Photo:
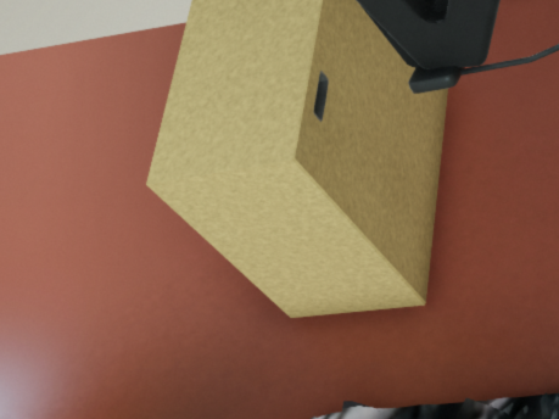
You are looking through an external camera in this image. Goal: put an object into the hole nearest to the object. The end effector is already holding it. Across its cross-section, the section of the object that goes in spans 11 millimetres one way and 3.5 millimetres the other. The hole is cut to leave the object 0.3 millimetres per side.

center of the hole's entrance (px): (321, 96)
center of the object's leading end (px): (415, 76)
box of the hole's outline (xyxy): [313, 71, 328, 121]
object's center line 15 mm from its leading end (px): (477, 64)
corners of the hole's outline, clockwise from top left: (320, 71), (328, 81), (322, 121), (313, 111)
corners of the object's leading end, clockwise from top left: (419, 57), (425, 70), (410, 96), (405, 83)
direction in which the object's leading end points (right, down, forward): [-0.81, 0.15, 0.57]
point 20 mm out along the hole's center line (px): (399, 80)
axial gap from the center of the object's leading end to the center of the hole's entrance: 23.9 mm
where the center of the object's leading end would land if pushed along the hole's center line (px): (321, 95)

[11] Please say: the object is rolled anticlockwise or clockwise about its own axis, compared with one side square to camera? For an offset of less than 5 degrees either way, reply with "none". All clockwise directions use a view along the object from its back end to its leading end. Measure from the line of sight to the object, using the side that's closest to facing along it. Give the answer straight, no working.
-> anticlockwise

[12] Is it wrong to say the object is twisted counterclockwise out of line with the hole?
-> Yes

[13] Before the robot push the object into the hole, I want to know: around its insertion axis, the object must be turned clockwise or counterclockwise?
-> Counterclockwise

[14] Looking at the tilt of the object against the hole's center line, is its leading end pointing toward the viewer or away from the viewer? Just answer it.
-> away
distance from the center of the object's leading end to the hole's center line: 0.2 mm
